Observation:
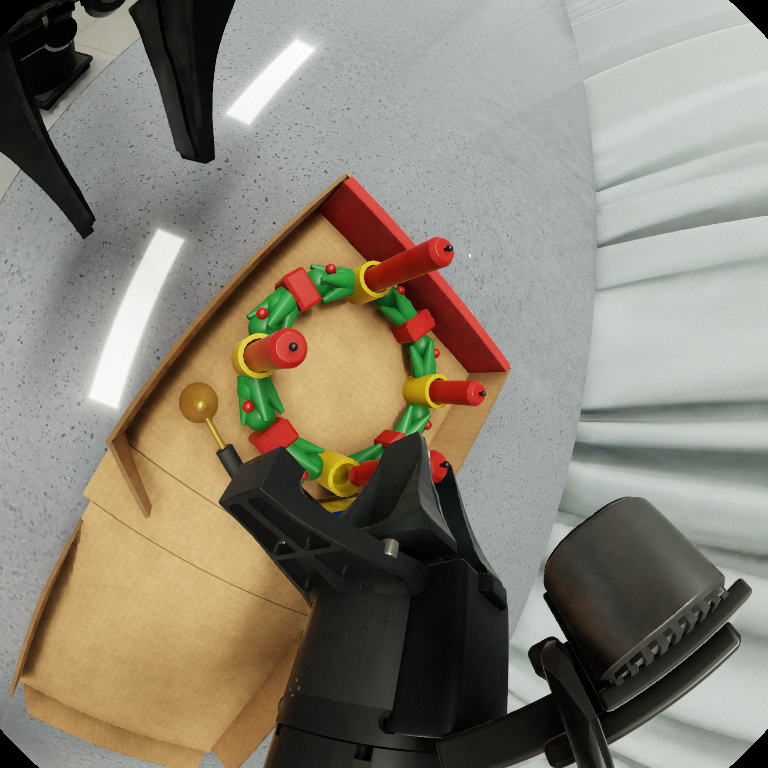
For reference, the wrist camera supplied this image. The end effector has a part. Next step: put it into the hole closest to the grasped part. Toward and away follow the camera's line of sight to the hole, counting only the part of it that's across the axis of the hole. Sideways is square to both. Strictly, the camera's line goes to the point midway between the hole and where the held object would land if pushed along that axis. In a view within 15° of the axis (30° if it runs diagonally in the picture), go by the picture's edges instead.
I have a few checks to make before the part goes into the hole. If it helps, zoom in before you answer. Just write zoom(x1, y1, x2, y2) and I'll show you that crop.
zoom(310, 440, 410, 540)
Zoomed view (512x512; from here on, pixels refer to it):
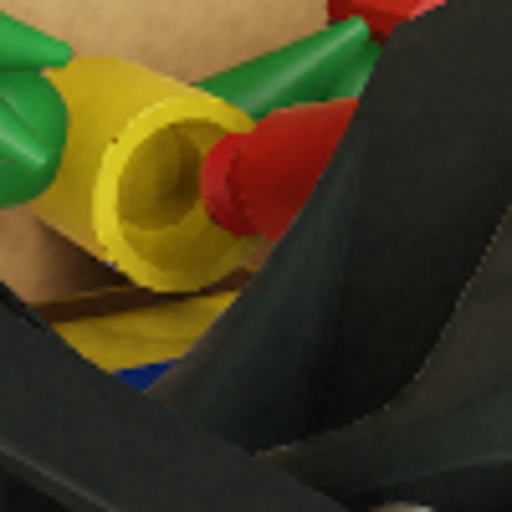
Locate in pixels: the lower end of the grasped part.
(233, 185)
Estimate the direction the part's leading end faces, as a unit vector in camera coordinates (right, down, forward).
[-0.72, 0.26, 0.65]
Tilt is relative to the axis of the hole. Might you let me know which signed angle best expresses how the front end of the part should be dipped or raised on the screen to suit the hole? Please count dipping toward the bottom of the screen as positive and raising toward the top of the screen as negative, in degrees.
-21°
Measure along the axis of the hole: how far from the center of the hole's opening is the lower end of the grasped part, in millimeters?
5.3 mm
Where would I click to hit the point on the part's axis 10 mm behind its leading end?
(292, 178)
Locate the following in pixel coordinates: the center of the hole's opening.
(187, 195)
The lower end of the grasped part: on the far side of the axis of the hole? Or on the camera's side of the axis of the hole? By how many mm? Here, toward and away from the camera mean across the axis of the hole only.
Far side, 1.7 mm
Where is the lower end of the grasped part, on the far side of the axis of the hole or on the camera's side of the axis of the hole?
Far side
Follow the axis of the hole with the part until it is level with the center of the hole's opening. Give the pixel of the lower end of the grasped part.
(212, 174)
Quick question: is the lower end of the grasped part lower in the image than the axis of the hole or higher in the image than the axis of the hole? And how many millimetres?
Higher, 3.5 mm
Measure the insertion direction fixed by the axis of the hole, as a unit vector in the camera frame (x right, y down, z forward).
[-0.54, -0.01, 0.84]
